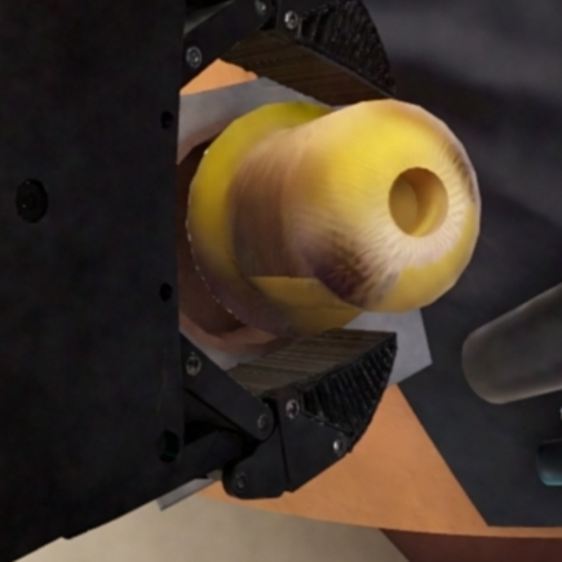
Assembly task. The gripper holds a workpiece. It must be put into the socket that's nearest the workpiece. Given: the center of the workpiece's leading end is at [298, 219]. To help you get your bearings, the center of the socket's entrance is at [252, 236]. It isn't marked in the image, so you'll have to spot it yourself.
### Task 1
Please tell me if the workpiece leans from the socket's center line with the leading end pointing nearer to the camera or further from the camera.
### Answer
Further
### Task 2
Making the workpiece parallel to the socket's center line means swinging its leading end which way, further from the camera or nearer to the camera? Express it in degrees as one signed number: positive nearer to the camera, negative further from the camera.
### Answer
13
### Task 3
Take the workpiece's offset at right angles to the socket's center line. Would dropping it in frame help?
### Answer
Yes
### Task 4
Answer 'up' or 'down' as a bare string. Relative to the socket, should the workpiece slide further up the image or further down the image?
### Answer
down
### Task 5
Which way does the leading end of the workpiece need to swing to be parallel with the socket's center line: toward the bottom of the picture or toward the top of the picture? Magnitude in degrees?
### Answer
Up, 1°
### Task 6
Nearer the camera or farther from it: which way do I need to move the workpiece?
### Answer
Nearer the camera.
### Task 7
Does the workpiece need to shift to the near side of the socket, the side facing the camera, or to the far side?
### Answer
near
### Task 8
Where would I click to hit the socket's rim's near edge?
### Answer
[154, 241]
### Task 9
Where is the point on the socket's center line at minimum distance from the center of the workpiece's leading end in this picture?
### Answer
[287, 235]
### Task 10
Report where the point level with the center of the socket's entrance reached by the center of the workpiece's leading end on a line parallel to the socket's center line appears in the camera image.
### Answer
[262, 221]
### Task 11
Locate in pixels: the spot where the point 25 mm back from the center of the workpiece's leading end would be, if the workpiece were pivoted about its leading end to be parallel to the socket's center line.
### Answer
[336, 216]
